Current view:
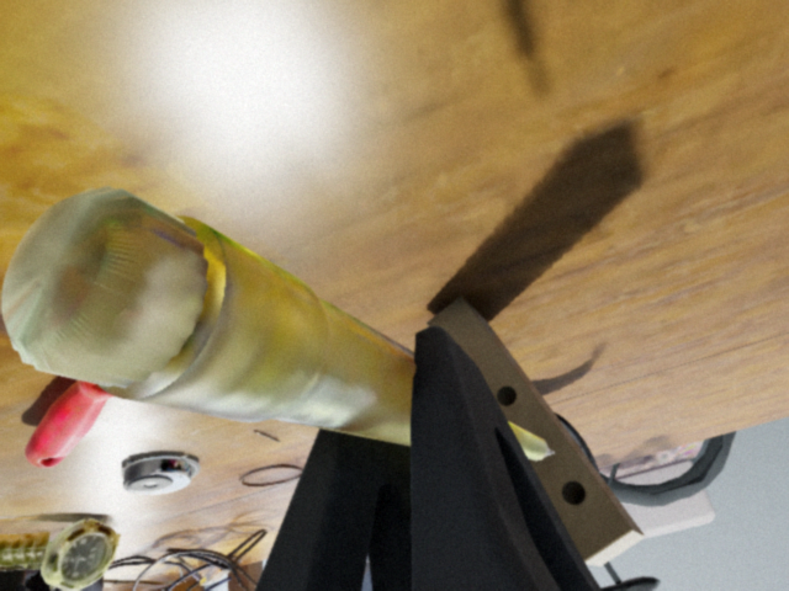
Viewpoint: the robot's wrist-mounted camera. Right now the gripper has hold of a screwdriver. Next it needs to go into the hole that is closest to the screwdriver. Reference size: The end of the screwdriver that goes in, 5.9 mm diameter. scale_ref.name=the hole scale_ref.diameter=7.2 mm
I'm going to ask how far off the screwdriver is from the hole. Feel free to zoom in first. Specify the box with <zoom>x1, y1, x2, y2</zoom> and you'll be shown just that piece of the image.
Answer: <zoom>490, 400, 620, 530</zoom>
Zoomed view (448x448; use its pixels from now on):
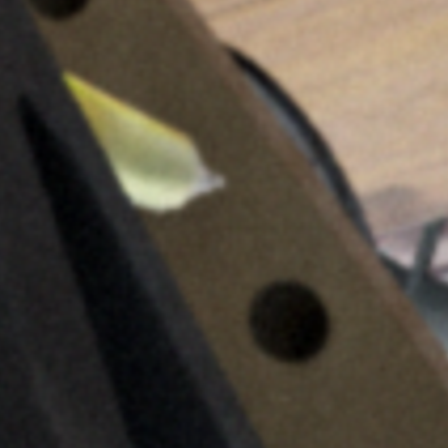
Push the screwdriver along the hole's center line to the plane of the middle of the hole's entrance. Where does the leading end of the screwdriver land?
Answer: (298, 250)
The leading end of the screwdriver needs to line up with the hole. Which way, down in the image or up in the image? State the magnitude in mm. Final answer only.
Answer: 6 mm down
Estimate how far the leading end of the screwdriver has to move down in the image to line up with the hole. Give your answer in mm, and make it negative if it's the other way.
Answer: 6
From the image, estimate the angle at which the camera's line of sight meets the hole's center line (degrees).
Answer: 13.4
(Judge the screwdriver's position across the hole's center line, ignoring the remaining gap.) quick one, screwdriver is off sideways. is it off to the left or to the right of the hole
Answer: to the right
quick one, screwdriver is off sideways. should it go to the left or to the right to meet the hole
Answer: to the left
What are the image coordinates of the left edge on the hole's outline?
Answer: (248, 323)
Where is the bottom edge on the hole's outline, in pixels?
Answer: (293, 363)
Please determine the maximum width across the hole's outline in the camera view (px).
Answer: 85
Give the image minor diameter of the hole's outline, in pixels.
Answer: 78
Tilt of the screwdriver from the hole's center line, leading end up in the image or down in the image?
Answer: up
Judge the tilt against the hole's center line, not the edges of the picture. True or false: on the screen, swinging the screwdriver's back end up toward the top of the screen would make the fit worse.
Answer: False
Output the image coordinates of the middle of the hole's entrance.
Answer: (288, 321)
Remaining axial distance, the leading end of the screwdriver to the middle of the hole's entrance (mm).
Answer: Can't tell exactly from nearly end-on: roughly 28 to 49 mm. A side view would settle it.
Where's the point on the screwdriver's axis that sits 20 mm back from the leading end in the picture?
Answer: (145, 162)
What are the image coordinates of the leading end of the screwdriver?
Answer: (207, 186)
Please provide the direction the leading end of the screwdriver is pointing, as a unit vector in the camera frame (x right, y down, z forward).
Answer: [0.45, 0.31, 0.84]
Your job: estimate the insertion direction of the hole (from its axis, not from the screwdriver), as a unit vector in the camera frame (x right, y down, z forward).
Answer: [0.46, 0.39, 0.79]
